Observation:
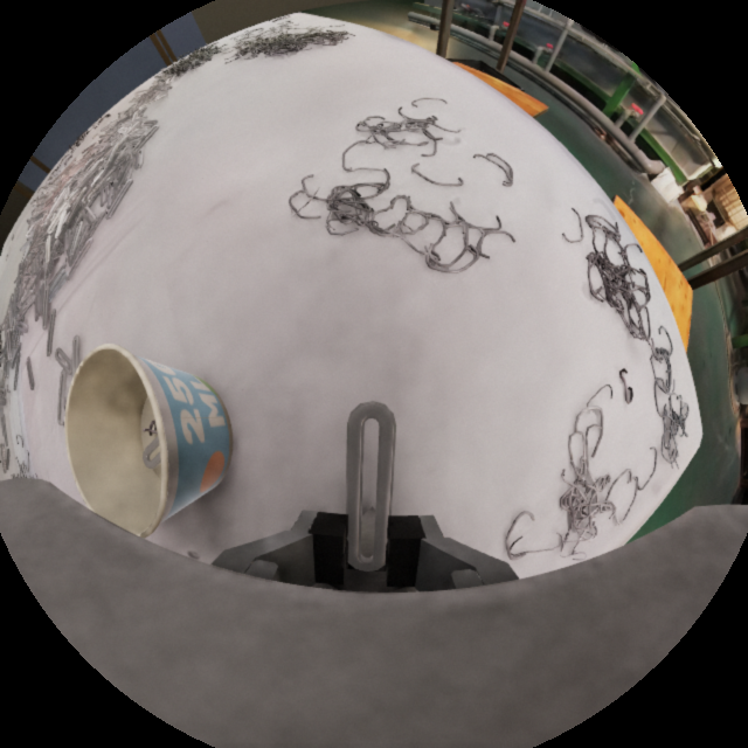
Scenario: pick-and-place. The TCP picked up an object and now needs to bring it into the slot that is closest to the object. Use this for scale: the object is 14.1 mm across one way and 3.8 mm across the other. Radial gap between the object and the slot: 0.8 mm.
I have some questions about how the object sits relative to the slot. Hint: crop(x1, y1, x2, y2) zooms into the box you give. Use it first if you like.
crop(280, 430, 440, 590)
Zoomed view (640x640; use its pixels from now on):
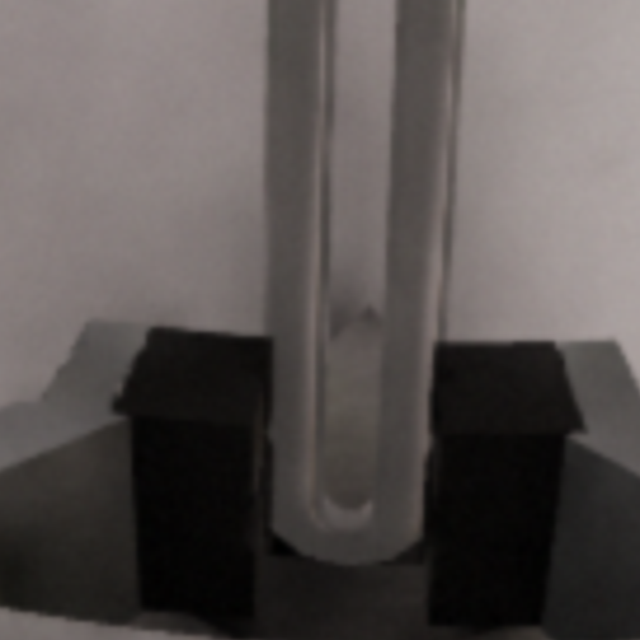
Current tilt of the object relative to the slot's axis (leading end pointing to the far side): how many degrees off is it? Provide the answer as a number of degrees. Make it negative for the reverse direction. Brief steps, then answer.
If it were straight, the object would be seen about 56° from end-on
It's seen about 49° from end-on
Its tail end leans 56 - 49 = 7° to the near side, so its leading end points to the far side
So: 7
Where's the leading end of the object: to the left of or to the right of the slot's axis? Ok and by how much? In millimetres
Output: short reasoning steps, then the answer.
Leading end at (346, 558), slot at (344, 545)
Gap along the axis ≈ 0.4 mm
Pushed straight in, it lands at (346, 561)
Its miss has a component of 2.0 px right
Scale that way ≈ 11.49 px/mm
Offset = 2.0 / 11.49 = 0.2 mm
So: 0.2 mm right
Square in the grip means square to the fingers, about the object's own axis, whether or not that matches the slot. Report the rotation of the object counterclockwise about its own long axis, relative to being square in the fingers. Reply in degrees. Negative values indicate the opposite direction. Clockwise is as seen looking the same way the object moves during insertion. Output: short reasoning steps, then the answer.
Across its leading end, its midline runs from (298, 555) to (393, 560)
Square in the fingers, that would run from (298, 555) to (393, 559)
So it's rolled about 1° clockwise
So: -1
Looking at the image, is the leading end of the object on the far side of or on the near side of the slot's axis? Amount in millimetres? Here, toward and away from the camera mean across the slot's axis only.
2.7 mm to the near side
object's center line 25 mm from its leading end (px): (354, 323)
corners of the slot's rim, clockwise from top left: (260, 523), (433, 534), (434, 565), (252, 554)
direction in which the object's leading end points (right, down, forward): [-0.04, 1.00, 0.01]
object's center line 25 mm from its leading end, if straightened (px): (357, 309)
